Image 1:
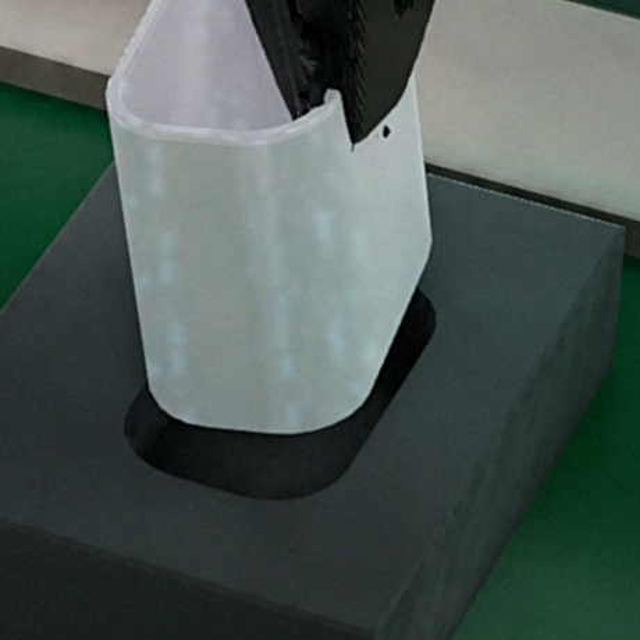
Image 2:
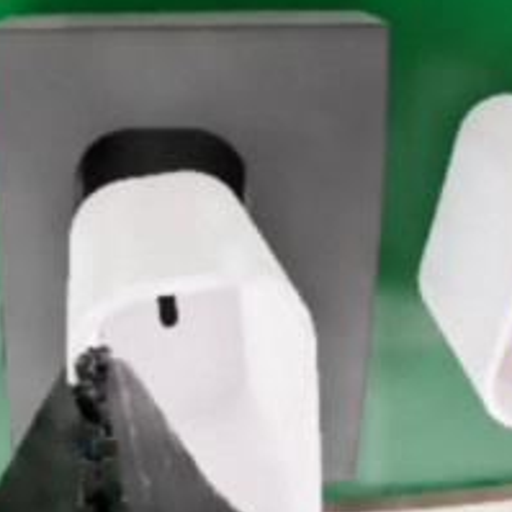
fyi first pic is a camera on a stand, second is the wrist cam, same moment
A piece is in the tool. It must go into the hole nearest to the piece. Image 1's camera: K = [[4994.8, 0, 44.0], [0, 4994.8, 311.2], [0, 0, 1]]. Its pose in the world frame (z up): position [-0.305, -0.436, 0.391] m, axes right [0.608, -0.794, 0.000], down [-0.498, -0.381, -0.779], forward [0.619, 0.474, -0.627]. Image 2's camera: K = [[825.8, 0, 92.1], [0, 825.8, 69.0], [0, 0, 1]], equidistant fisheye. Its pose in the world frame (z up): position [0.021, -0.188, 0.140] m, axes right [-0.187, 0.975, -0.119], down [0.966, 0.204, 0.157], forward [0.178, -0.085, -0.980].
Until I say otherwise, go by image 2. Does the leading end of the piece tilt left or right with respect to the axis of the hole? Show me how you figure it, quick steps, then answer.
Leading end at (167, 307)
30 mm back along its center line: (191, 403)
If it were straight, that would be at (158, 408)
The difference has a component of 31.6 px right
At about 8.02 px/mm, that's 31.6 / 8.02 = 3.9 mm
Its back end leans asin(3.9 / 30) = 7° that way, so its leading end points left
Answer: Left
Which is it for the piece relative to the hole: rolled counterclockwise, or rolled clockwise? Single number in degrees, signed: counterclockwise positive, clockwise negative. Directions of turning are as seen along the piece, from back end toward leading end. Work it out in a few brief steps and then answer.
Across its leading end, its midline runs from (83, 319) to (250, 293)
Matched to the hole, that would run from (82, 310) to (250, 302)
So it's rolled about 7° counterclockwise
Answer: +7
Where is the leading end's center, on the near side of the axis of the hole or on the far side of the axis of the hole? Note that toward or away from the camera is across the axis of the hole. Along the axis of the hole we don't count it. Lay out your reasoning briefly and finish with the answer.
Image 2: leading end at (167, 307), hole at (160, 265)
Image 1: leading end at (292, 317), hole at (282, 371)
Let g be the gap along the axis, d the offset away from image 2's camera, and s the offset to the right in image 2
s ≈ 1.7 mm
In image 2 it looks 6.5 mm out along the axis: 0.39 g + 0.92 d - 0.01 s = 6.5
In image 1 it looks 6.4 mm out along the axis: 0.77 g + 0.57 d + 0.28 s = 6.4
Solving: g = 3.6 mm, d = 5.6 mm
Answer: Far side
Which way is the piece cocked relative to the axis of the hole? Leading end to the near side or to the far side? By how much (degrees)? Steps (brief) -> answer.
If it were straight, the piece would be seen about 26° from end-on
It's seen about 25° from end-on
Its back end leans 26 - 25 = 1° to the near side, so its leading end points to the far side
Answer: 1° to the far side
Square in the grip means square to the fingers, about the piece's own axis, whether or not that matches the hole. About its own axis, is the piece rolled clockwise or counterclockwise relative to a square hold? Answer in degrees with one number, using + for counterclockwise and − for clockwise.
+7
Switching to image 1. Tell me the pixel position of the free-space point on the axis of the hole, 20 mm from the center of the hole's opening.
(287, 237)
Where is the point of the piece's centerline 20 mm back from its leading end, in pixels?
(275, 180)
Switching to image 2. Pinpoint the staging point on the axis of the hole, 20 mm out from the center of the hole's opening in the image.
(154, 321)
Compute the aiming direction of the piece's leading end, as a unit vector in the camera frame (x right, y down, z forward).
[-0.01, -0.13, 0.99]
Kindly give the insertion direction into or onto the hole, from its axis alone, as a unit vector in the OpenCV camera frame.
[0.12, -0.16, 0.98]
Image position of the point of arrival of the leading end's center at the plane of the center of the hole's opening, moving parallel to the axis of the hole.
(168, 298)
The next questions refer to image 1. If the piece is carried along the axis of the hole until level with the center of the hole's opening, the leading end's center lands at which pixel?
(291, 341)
